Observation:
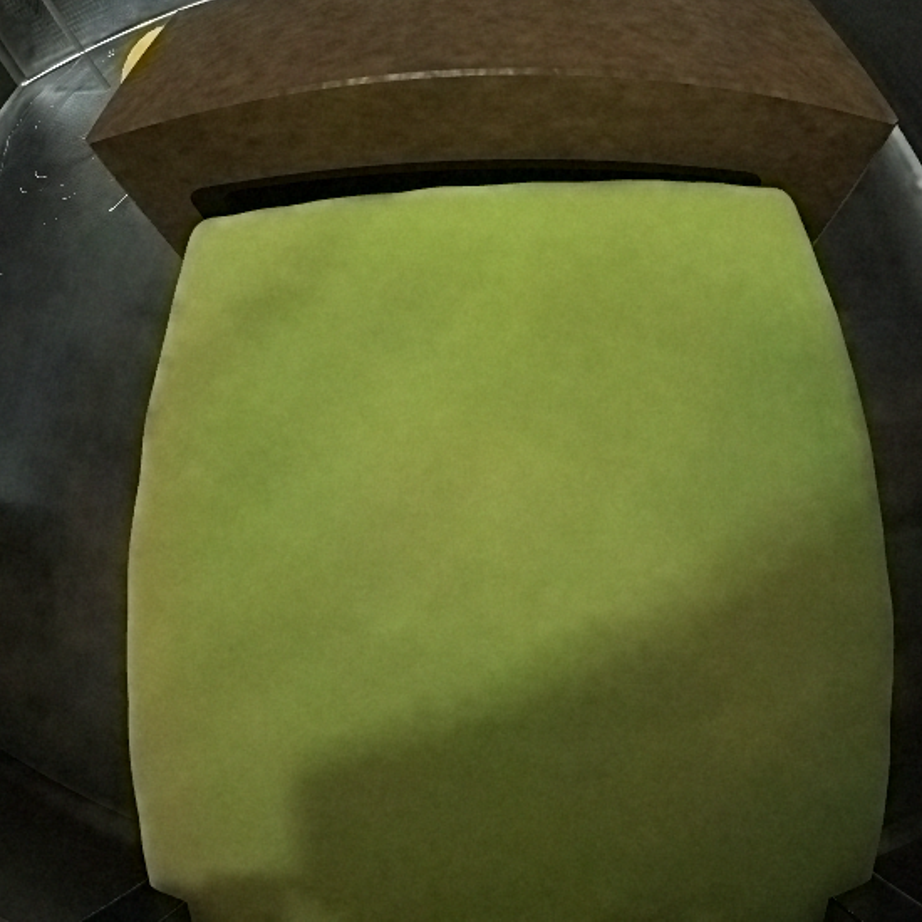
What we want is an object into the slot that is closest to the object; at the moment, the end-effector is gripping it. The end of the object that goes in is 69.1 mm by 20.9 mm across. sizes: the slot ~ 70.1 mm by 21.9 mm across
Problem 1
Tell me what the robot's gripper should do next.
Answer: Tilt the object's back end 2 degrees to the left, pivoting on its leading end. Move the object 2.7 mm to the left and 9.7 mm further from the camera. Then push it straight in.
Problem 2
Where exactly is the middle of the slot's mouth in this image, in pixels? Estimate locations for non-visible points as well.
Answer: (470, 223)
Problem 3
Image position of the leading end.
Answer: (491, 234)
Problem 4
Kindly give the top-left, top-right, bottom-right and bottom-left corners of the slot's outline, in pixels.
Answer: (218, 192), (728, 178), (686, 269), (273, 275)
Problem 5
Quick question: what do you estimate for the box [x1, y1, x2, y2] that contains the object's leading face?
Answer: [192, 179, 789, 299]
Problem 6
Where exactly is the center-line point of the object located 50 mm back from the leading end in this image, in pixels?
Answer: (504, 701)
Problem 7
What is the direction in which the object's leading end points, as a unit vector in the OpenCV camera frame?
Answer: [-0.02, -0.93, 0.37]
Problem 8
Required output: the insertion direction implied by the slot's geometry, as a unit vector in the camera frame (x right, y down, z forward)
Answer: [0.02, -0.93, 0.38]
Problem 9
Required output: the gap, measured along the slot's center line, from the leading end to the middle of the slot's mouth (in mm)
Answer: 9.8 mm
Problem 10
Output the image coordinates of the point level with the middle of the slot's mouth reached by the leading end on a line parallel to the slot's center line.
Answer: (491, 176)
